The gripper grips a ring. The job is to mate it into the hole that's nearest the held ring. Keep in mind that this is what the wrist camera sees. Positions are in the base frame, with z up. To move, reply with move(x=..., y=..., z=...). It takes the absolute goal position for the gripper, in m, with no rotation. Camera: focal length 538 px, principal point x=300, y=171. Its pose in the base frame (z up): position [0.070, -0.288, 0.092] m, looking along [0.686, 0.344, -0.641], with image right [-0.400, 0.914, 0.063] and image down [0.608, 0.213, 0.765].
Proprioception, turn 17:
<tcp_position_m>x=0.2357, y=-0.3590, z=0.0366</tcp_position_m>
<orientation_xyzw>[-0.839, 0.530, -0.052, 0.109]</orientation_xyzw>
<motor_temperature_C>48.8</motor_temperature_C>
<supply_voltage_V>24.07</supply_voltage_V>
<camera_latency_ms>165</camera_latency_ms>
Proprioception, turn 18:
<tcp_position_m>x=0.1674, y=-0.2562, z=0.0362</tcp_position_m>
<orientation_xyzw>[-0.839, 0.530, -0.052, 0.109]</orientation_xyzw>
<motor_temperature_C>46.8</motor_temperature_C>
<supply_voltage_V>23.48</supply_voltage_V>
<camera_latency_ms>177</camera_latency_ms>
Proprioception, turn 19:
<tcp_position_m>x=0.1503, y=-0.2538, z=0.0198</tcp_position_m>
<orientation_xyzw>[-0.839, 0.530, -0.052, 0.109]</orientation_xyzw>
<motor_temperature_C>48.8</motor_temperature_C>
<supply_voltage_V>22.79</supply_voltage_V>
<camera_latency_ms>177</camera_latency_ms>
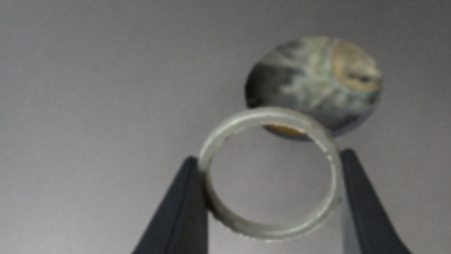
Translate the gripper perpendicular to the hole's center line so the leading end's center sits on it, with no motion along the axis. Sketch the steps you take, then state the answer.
Now at x=0.1503, y=-0.2538, z=0.0198
Move by x=-0.0100, y=0.0067, z=0.0000
x: 0.1503 - 0.0100 = 0.1403
y: -0.2538 + 0.0067 = -0.2471
z: 0.0198 + 0.0000 = 0.0198
So: move(x=0.1403, y=-0.2471, z=0.0198)
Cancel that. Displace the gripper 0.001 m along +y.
move(x=0.1503, y=-0.2528, z=0.0198)
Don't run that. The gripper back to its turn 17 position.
move(x=0.2357, y=-0.3590, z=0.0366)
